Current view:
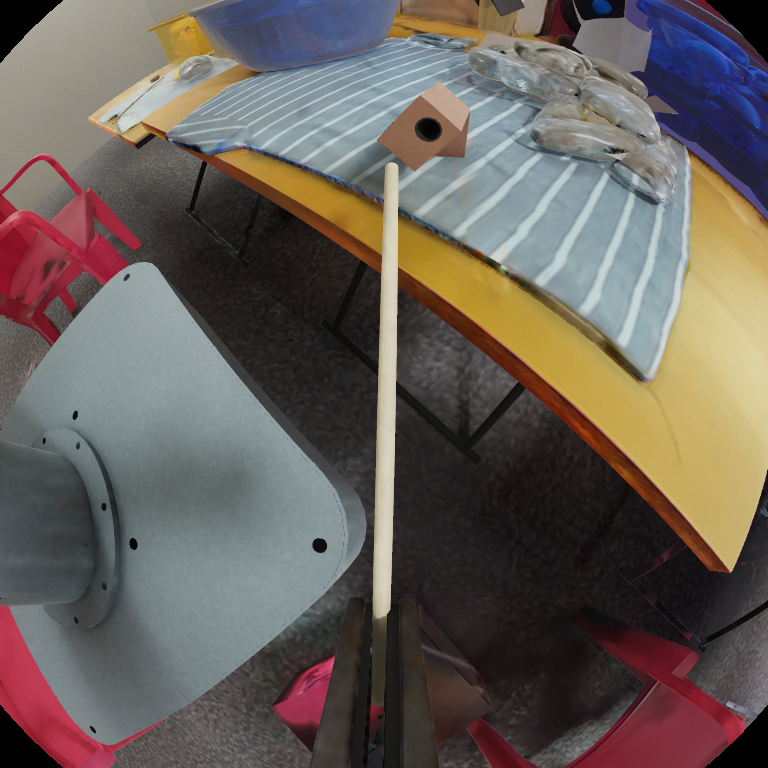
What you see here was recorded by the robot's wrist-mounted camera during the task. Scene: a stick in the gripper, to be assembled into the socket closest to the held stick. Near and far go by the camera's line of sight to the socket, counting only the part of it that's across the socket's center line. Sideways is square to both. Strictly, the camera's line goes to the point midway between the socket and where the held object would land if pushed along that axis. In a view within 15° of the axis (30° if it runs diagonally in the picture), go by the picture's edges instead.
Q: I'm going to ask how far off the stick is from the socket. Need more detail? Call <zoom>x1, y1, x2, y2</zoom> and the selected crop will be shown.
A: <zoom>340, 120, 470, 250</zoom>
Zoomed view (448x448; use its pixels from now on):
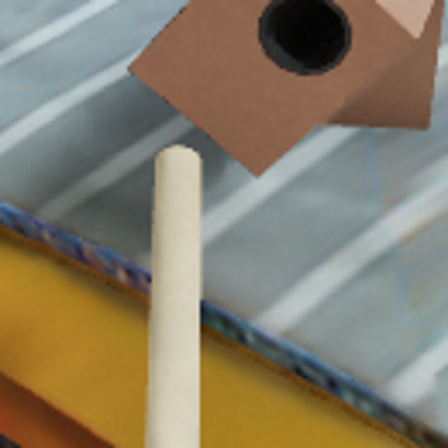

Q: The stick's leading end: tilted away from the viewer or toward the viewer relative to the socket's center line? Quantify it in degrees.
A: 11 degrees toward

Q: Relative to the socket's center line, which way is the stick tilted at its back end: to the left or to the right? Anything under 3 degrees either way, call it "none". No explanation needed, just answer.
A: Right

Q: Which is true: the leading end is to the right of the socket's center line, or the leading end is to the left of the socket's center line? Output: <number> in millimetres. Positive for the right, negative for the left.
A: -2.7

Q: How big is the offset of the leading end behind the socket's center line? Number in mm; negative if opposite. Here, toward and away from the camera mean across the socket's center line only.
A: +12.9

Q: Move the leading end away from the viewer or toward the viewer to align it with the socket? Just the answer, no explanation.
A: Toward

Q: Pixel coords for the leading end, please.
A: (178, 156)

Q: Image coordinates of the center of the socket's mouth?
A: (304, 33)

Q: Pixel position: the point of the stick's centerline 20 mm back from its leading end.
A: (175, 296)

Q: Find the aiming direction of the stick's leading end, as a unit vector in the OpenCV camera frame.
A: [0.02, -0.98, 0.20]

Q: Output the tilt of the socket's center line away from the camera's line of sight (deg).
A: 18

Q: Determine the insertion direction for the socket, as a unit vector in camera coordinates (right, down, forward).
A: [0.27, -0.82, 0.51]

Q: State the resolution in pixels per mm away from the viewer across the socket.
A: 8.3

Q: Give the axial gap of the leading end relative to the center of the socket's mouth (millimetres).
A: 18.8

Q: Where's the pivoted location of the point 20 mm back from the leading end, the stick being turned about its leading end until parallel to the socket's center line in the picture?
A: (119, 233)

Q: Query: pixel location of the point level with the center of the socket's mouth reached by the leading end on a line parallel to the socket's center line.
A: (221, 101)
